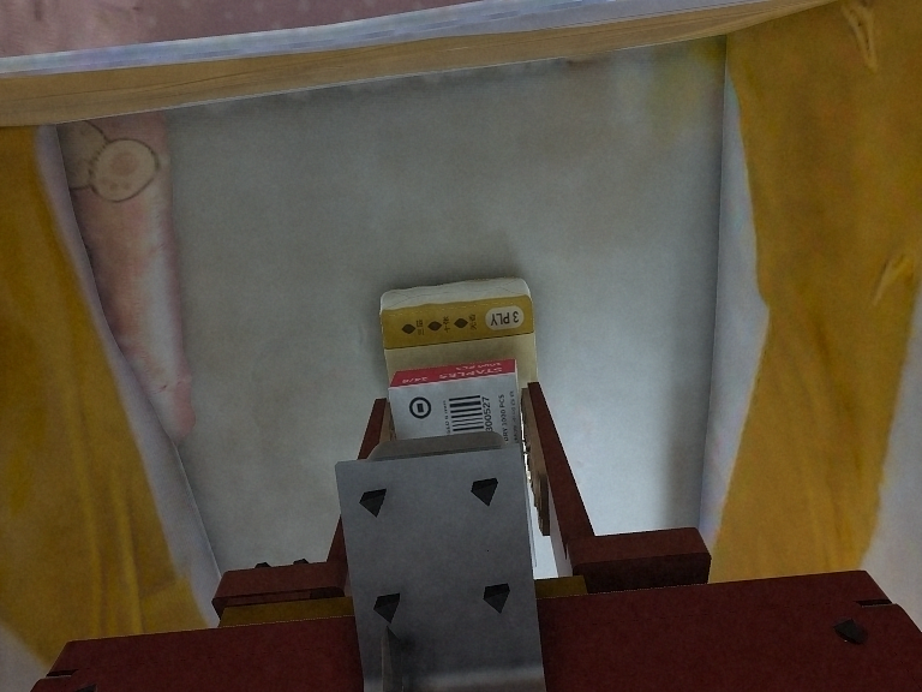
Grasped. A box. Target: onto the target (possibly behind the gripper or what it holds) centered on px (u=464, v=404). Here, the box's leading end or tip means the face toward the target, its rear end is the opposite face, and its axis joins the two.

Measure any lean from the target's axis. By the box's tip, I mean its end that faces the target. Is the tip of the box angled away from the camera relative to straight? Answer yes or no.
yes

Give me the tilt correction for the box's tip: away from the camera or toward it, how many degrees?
Toward the camera, 4°

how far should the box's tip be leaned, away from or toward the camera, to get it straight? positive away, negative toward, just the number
-4°

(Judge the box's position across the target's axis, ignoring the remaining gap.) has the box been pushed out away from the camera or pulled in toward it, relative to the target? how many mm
pushed out away from the camera, 10.6 mm

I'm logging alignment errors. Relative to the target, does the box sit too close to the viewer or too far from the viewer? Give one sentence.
It sits too far from the viewer.

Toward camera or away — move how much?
10.6 mm toward the camera.
